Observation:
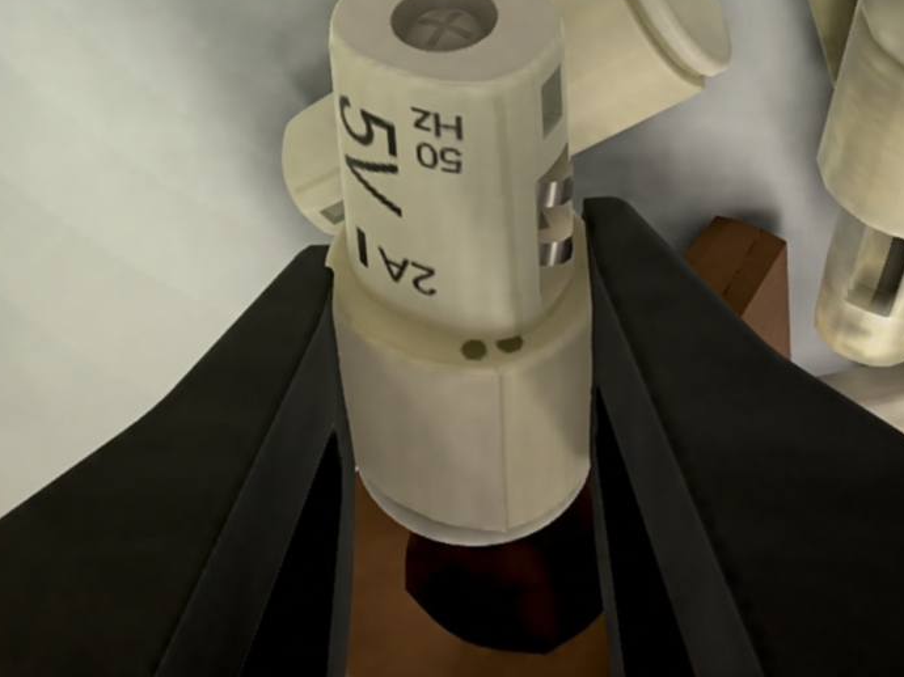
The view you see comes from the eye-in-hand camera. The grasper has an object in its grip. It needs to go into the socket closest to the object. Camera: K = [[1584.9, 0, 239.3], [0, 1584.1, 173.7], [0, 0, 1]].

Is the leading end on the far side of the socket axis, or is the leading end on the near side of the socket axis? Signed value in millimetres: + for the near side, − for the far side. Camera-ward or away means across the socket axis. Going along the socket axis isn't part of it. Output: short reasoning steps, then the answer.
Leading end at (472, 450), socket at (510, 556)
Gap along the axis ≈ 35.0 mm
Pushed straight in, it lands at (530, 655)
Its miss has a component of 101.0 px to the near side
Scale that way ≈ 9.21 px/mm
Offset = 101.0 / 9.21 = 11.0 mm
So: 11.0
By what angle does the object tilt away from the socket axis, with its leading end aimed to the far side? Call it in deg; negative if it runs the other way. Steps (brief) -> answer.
If it were straight, the object would be seen about 35° from end-on
It's seen about 36° from end-on
Its back end leans 36 - 35 = 1° to the far side, so its leading end points to the near side
So: -1
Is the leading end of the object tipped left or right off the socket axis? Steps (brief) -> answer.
Leading end at (472, 450)
30 mm back along its center line: (455, 188)
If it were straight, that would be at (403, 203)
The difference has a component of 54.7 px right
At about 14.73 px/mm, that's 54.7 / 14.73 = 3.7 mm
Its back end leans asin(3.7 / 30) = 7° that way, so its leading end points left
So: Left
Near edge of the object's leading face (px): (499, 549)
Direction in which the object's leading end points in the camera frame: [0.14, 0.72, 0.68]
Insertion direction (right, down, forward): [0.26, 0.68, 0.68]
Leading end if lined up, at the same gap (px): (453, 346)
